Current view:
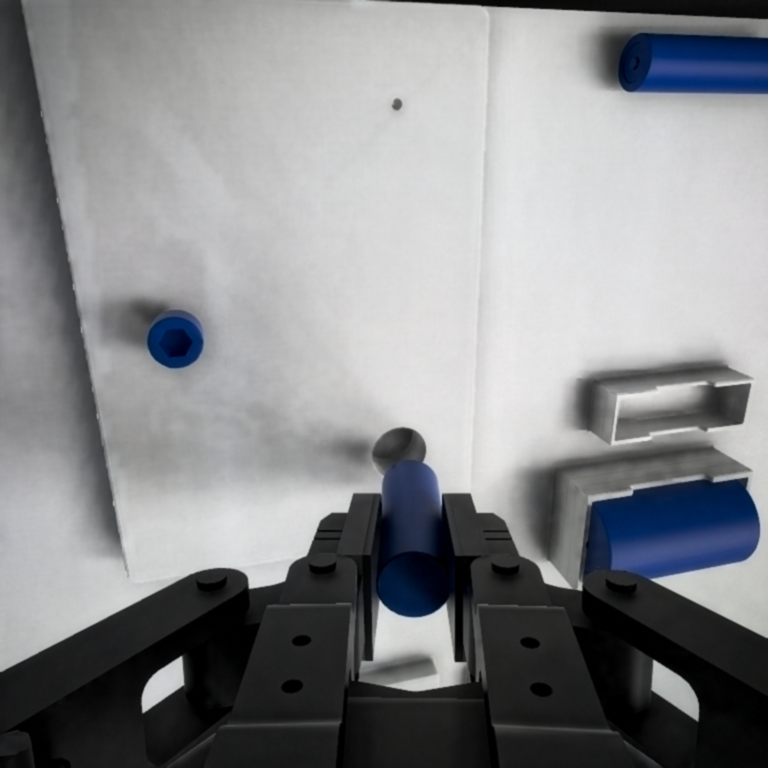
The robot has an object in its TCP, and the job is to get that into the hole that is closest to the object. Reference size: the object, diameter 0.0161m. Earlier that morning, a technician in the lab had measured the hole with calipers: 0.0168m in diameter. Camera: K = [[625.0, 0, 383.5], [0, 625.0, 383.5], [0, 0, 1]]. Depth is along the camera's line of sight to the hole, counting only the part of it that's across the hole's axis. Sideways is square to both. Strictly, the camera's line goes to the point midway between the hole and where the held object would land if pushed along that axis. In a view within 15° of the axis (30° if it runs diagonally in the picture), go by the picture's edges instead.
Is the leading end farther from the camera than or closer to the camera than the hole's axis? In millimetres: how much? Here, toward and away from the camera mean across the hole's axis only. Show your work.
Leading end at (410, 485), hole at (399, 453)
Gap along the axis ≈ 12.1 mm
Pushed straight in, it lands at (398, 466)
Its miss has a component of 10.6 px farther from the camera
Scale that way ≈ 2.84 px/mm
Offset = 10.6 / 2.84 = 3.7 mm
=> 3.7 mm farther
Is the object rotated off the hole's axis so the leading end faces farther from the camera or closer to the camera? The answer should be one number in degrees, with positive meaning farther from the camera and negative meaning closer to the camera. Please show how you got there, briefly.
Leading end at (410, 485)
30 mm back along its center line: (412, 539)
If it were straight, that would be at (445, 544)
The difference has a component of 19.3 px closer to the camera
At about 3.33 px/mm, that's 19.3 / 3.33 = 5.8 mm
Its back end leans asin(5.8 / 30) = 11° that way, so its leading end points farther from the camera
=> 11
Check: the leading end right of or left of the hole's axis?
Left
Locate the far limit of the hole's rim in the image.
(411, 473)
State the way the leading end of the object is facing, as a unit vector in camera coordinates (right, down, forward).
[0.03, -0.28, 0.96]
